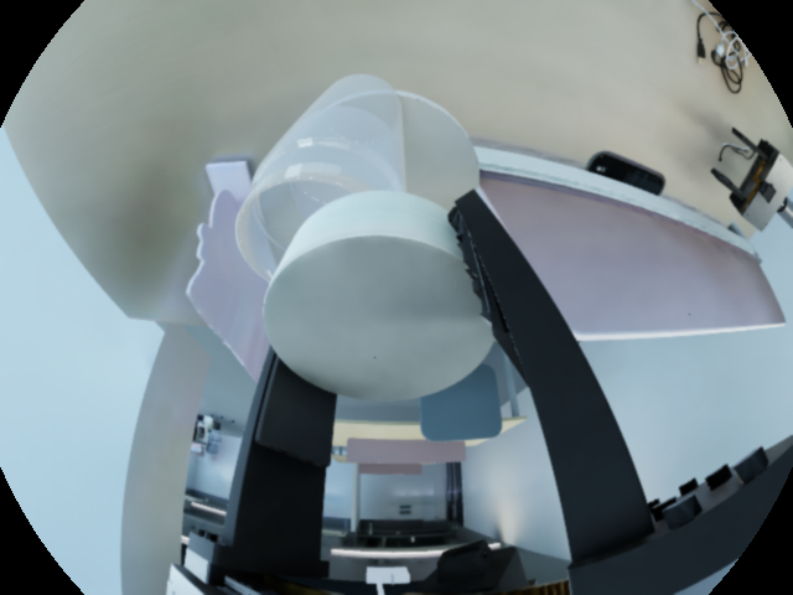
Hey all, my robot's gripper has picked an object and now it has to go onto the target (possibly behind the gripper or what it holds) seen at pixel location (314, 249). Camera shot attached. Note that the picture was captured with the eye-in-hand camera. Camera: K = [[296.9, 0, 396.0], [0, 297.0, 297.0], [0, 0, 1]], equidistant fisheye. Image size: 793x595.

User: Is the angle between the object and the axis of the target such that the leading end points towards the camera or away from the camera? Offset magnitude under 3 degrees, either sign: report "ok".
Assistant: Away
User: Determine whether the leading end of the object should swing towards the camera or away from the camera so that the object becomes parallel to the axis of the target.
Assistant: Towards
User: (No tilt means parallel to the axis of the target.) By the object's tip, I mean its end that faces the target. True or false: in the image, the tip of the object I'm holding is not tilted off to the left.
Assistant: True
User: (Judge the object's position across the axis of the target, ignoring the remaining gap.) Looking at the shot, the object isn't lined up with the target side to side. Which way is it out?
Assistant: Right
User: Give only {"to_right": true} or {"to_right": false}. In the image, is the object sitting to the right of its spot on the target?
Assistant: {"to_right": true}
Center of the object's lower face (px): (383, 284)
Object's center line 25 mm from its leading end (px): (380, 338)
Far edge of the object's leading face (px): (367, 347)
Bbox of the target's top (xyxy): [234, 176, 398, 299]
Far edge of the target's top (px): (313, 298)
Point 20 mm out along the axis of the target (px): (303, 291)
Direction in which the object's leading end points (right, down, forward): [-0.01, -0.65, 0.76]
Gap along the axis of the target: 14 mm
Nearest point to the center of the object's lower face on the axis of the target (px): (306, 278)
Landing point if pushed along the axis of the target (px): (384, 255)
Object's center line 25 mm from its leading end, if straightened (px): (381, 349)
